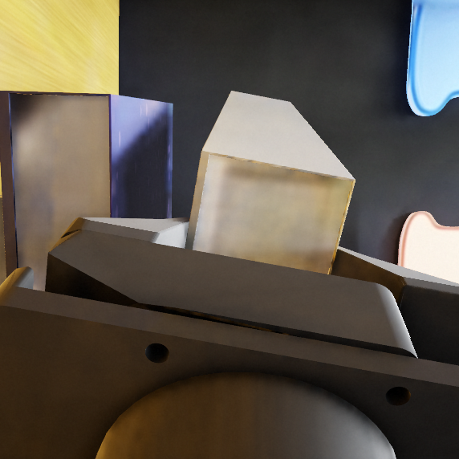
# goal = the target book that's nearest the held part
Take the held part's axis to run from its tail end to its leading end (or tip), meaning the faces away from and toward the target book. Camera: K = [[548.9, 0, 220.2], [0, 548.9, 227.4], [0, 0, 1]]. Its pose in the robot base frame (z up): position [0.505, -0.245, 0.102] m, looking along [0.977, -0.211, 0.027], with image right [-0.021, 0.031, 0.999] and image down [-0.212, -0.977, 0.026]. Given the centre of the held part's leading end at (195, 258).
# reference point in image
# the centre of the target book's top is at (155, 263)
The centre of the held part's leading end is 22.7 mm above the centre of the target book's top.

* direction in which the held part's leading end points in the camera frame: [-0.98, -0.19, -0.01]
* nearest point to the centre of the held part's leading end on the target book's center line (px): (195, 264)
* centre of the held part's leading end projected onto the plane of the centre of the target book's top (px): (155, 257)
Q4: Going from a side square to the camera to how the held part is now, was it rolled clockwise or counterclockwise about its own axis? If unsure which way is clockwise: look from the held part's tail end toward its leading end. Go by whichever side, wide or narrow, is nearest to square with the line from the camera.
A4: counterclockwise
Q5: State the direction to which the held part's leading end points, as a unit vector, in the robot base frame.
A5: [0.05, 0.15, -0.99]
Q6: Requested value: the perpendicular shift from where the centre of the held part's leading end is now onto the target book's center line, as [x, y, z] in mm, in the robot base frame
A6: [-0.3, -3.0, 0.0]
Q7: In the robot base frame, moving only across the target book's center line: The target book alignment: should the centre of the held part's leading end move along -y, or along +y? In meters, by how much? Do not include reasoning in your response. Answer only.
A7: -y, 0.0030 m
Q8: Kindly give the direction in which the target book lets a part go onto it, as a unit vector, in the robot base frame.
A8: [0.00, 0.00, -1.00]
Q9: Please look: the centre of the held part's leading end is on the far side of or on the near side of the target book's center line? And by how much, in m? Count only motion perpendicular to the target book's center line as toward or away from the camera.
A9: Unclear from this view: somewhere between 0.0050 m to the near side and 0.0210 m to the far side. A closer look or another angle would help.
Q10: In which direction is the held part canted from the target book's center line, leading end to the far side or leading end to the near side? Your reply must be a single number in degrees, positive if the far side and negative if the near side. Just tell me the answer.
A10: 1
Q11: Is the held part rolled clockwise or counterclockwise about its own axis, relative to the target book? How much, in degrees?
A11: counterclockwise, 6 degrees
